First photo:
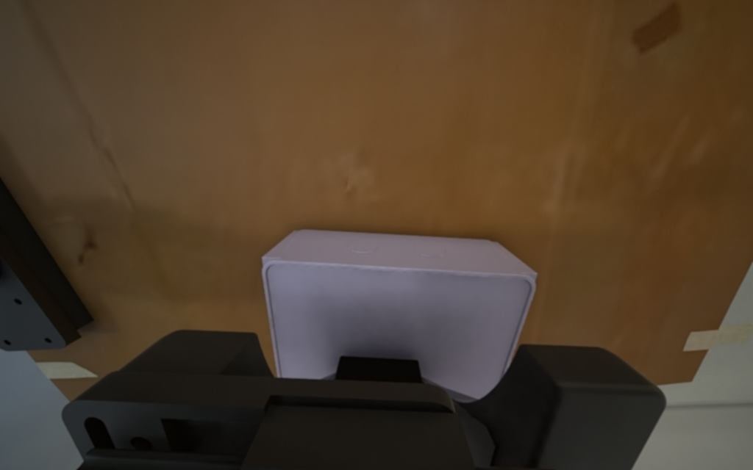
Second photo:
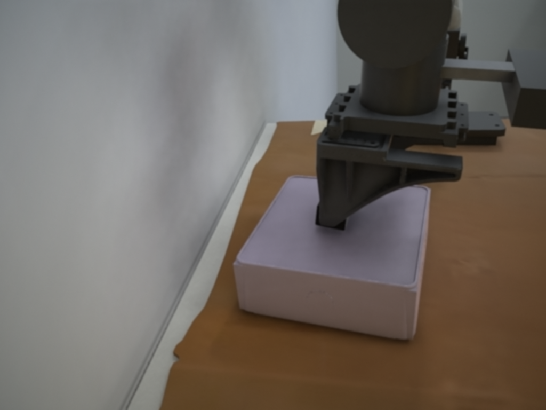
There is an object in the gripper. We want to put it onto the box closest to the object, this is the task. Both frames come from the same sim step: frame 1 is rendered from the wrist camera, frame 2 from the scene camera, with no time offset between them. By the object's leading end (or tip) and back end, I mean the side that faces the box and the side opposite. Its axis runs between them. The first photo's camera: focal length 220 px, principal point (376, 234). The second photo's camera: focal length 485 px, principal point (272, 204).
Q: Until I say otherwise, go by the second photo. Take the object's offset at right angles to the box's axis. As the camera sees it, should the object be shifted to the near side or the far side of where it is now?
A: the near side
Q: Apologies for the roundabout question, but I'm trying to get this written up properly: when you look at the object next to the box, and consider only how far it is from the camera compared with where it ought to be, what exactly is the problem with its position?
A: It's too far from the camera
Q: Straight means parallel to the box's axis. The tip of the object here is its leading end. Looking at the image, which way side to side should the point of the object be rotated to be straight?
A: Right
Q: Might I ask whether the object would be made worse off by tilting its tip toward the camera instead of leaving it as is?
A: No
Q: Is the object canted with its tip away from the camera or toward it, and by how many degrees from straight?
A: Tip away from the camera, 2°
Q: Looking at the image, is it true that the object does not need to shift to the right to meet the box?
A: No
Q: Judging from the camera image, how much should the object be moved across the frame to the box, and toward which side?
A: 4.7 mm toward the right
